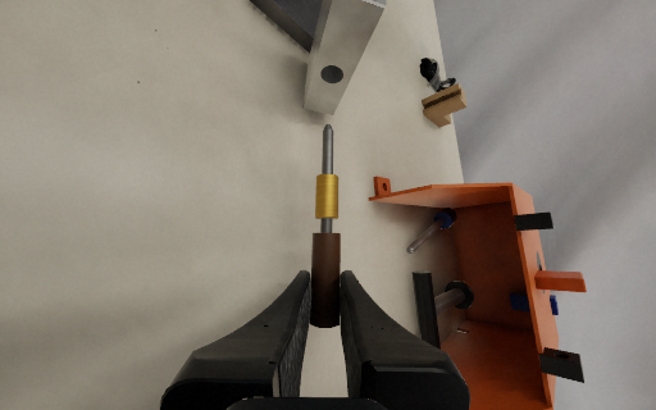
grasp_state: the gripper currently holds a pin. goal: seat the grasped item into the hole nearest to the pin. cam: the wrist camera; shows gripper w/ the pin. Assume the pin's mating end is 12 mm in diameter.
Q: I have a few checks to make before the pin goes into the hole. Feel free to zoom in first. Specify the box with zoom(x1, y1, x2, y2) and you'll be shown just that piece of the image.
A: zoom(230, 30, 420, 220)
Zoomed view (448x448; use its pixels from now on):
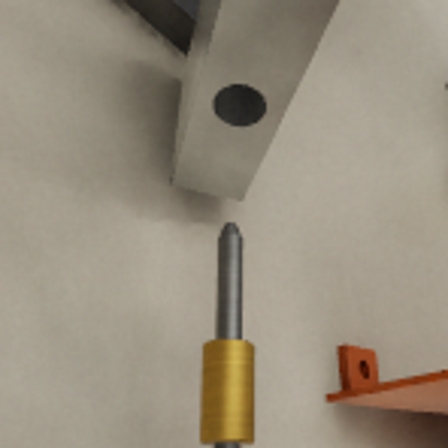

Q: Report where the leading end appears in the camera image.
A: (230, 224)

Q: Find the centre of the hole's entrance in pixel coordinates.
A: (239, 106)

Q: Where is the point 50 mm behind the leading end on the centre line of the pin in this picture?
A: (227, 437)

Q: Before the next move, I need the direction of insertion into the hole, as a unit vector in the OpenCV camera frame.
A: [0.07, -0.96, 0.27]

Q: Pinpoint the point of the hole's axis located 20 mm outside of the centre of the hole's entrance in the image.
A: (234, 173)

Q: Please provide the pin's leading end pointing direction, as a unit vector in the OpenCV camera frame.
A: [0.02, -0.99, 0.16]

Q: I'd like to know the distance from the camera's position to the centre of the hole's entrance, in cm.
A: 16.1 cm

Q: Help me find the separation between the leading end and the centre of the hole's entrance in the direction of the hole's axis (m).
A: 0.0341 m

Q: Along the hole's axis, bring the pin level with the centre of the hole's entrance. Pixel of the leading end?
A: (240, 106)

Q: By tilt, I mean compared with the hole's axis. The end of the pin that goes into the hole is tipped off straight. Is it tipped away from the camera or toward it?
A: toward

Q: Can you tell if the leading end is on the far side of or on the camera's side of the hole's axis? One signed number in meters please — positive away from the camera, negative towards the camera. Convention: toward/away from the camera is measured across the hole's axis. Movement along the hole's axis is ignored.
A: 0.0000

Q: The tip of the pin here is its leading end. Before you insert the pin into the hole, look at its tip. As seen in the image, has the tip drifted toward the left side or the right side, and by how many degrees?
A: The left side, 3 degrees
